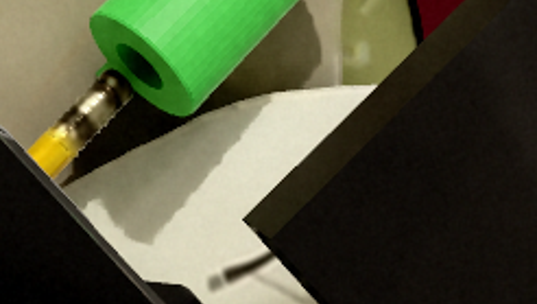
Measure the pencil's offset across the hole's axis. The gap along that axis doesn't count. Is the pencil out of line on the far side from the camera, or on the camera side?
On the far side from the camera, 7.0 mm.
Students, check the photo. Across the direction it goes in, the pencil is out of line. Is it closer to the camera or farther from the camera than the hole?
Farther
